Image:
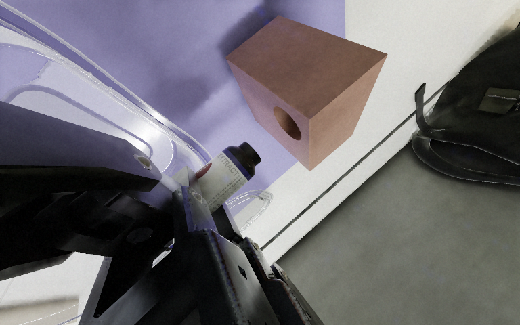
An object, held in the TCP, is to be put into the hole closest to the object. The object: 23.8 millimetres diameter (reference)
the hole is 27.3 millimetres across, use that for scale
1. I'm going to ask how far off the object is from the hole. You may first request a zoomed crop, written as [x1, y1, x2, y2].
[160, 40, 320, 200]
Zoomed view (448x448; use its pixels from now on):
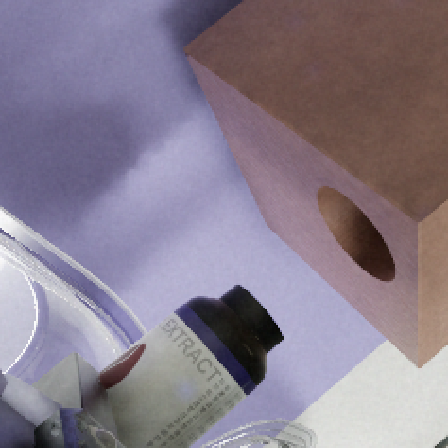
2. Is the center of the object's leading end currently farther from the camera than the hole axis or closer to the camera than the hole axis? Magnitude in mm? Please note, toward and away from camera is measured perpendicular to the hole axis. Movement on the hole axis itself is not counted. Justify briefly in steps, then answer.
Leading end at [259, 312], hole at [354, 236]
Gap along the axis ≈ 29.1 mm
Pushed straight in, it lands at [358, 229]
Its miss has a component of 7.6 px closer to the camera
Scale that way ≈ 1.47 px/mm
Offset = 7.6 / 1.47 = 5.2 mm
Final answer: closer, 5.2 mm
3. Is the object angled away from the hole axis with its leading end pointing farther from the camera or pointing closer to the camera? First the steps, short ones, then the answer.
If it were straight, the object would be seen about 87° from end-on
It's seen about 79° from end-on
Its back end leans 87 - 79 = 8° closer to the camera, so its leading end points farther from the camera
Final answer: farther
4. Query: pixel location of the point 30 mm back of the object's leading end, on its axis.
[151, 404]
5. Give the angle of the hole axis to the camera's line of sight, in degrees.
72 degrees
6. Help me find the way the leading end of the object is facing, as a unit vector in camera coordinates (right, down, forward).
[0.74, -0.65, 0.17]
